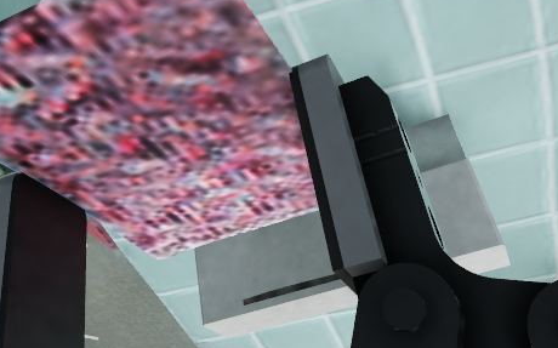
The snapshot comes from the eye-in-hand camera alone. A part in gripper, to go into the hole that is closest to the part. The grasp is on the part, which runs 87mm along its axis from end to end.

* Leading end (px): (260, 226)
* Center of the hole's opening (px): (323, 280)
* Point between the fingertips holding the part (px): (174, 155)
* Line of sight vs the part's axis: 31°
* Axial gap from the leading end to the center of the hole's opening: 64 mm
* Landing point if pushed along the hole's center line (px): (336, 293)
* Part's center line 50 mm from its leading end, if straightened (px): (156, 136)
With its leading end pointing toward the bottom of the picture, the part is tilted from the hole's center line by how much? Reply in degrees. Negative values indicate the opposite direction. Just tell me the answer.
1
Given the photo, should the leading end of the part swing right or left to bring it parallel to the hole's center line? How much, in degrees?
0°
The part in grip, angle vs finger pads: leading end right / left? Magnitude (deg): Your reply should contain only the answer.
0°
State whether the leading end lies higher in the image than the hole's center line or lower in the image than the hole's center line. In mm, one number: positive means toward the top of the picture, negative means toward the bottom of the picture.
-5
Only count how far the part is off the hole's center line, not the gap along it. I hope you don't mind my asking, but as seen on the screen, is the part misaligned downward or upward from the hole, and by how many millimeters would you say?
Downward, 5 mm
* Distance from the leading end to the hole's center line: 6 mm
